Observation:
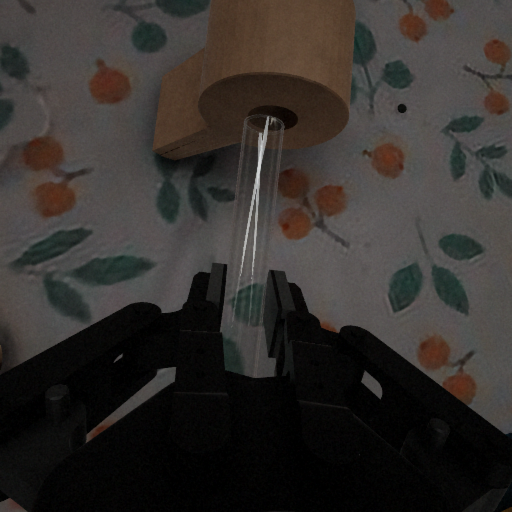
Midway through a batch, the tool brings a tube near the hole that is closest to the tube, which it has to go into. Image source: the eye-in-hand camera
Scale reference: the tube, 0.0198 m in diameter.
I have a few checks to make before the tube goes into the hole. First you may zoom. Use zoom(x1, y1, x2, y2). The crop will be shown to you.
zoom(140, 60, 360, 280)
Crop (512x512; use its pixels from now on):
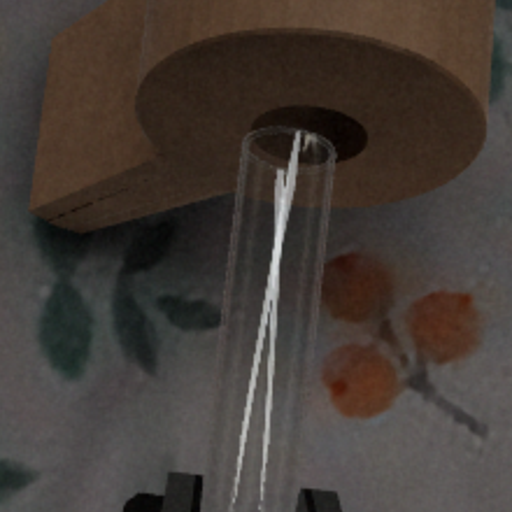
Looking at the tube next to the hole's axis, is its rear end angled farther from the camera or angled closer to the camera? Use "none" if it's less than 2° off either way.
none
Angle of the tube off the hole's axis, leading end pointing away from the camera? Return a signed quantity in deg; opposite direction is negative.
-1.4
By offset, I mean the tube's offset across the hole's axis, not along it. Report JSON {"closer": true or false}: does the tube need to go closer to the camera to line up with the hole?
{"closer": true}
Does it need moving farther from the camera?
No.
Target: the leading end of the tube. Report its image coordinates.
[289, 148]
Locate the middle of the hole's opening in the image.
[308, 136]
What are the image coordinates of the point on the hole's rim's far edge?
[305, 163]
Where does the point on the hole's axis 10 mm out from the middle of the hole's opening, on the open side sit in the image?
[304, 183]
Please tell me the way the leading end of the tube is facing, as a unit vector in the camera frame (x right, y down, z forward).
[0.11, -0.99, 0.11]
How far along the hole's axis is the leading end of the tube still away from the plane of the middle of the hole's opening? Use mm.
1 mm
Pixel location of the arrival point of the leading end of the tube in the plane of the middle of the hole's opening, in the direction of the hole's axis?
[289, 143]
